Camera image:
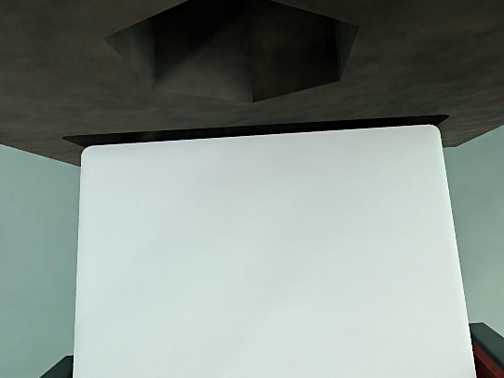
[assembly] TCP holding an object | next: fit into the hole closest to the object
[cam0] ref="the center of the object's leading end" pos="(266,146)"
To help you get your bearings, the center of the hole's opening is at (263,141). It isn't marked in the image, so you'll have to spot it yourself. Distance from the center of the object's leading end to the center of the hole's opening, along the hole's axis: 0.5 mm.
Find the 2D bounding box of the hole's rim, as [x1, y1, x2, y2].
[56, 114, 453, 162]

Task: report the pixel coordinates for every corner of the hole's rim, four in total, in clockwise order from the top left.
(56,136), (453,114), (406,145), (122,162)

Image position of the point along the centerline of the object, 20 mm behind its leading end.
(272,242)

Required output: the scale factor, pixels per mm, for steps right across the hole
4.9

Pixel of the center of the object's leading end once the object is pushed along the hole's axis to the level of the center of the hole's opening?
(266,144)

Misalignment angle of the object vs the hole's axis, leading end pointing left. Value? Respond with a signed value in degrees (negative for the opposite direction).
0

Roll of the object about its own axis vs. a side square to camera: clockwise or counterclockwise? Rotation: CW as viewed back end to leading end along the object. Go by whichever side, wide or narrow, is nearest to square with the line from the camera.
counterclockwise

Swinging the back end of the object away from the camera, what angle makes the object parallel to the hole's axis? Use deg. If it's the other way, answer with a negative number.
0

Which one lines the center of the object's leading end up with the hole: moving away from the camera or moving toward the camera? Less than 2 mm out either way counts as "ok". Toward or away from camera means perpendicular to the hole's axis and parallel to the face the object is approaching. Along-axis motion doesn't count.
toward

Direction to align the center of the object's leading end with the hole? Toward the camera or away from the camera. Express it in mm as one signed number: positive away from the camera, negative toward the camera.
-3

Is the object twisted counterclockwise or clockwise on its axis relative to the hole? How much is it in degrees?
0 degrees
